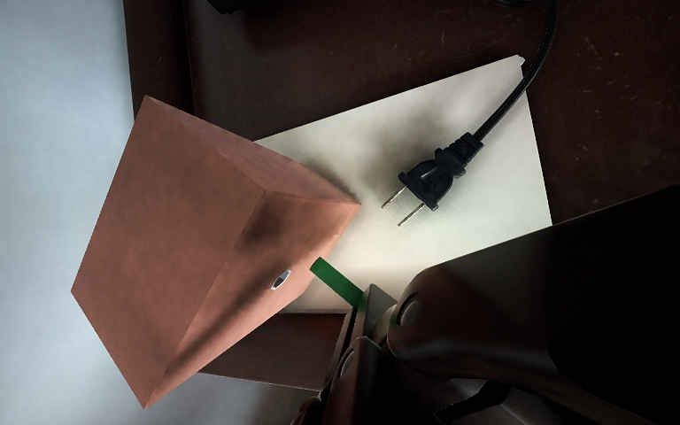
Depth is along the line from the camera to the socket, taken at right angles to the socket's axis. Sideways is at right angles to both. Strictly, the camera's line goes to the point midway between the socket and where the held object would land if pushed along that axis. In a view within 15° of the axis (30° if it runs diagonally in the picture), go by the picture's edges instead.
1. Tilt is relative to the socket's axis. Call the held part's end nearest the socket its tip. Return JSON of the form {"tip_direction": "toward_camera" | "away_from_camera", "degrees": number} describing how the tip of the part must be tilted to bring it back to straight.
{"tip_direction": "away_from_camera", "degrees": 5.3}
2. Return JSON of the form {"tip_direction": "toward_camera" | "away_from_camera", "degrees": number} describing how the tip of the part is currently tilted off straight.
{"tip_direction": "toward_camera", "degrees": 5.3}
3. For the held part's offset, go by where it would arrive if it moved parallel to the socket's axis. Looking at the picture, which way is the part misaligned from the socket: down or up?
Up
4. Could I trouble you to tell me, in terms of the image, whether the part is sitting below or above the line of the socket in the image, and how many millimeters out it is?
Above, 13.4 mm
